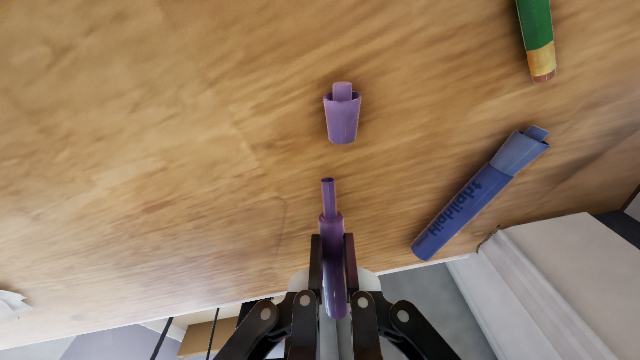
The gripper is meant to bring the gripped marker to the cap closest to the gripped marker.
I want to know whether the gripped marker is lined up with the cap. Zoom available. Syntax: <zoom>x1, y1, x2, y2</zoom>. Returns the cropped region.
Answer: <zoom>270, 90, 420, 240</zoom>
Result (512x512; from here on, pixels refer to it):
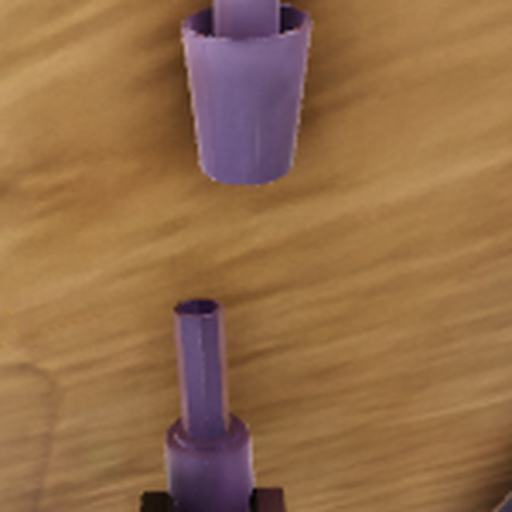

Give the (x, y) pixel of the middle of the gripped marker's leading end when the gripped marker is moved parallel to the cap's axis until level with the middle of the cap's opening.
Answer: (191, 182)

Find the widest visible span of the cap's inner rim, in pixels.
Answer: 83

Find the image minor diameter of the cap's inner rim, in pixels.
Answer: 38

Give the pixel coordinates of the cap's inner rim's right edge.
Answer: (288, 162)

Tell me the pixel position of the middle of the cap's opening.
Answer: (246, 164)

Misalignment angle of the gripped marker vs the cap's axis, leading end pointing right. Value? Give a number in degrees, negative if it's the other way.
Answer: -1

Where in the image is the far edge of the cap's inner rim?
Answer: (244, 145)

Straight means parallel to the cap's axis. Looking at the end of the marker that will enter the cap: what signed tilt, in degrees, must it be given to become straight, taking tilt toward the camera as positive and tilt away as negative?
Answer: 13°

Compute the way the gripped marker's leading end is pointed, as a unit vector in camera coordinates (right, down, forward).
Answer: [-0.08, -0.91, -0.41]

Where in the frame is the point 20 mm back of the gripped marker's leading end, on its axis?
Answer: (205, 403)

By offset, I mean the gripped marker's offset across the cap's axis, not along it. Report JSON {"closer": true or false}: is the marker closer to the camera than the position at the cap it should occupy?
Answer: {"closer": true}

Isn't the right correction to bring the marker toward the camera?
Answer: No

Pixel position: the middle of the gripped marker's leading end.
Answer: (198, 307)

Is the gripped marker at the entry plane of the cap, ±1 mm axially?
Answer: no

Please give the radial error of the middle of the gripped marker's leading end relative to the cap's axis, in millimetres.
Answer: 10
